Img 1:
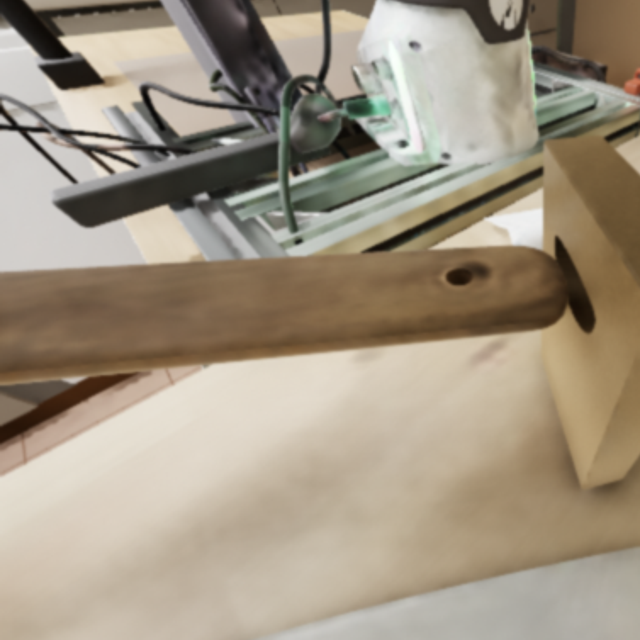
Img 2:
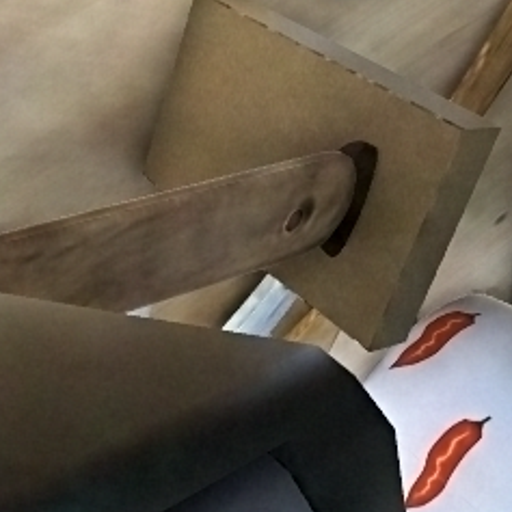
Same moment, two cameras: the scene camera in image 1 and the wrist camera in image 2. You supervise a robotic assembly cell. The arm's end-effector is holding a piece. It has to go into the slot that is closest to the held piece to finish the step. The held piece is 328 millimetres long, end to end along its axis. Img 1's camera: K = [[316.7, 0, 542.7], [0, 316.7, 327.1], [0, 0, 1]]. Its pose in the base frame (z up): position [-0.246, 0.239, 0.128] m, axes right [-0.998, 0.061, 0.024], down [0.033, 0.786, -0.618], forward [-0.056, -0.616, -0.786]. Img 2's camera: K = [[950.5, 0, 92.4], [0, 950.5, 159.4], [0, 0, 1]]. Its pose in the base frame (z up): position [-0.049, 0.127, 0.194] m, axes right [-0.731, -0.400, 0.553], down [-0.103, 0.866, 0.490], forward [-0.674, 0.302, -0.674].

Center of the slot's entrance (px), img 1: (571, 286)
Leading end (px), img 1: (559, 286)
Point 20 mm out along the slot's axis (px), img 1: (492, 299)
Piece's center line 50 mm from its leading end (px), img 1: (335, 303)
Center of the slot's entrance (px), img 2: (340, 195)
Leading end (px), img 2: (334, 194)
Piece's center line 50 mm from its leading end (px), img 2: (205, 229)
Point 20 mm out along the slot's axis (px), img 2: (287, 202)
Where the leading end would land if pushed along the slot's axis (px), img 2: (341, 193)
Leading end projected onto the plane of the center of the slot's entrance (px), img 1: (570, 284)

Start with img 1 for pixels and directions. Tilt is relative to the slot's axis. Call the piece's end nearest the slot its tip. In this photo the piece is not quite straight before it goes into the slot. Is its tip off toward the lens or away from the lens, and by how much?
Away from the lens, 5°

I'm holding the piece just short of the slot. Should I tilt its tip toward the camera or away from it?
Toward the camera.

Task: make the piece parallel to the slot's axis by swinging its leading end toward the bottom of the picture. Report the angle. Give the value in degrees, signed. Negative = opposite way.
-4

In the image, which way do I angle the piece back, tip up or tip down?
Tip up

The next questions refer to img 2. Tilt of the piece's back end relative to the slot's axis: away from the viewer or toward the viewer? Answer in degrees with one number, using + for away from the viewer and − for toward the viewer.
-5

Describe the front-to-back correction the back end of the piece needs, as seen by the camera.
Leaning away from the camera
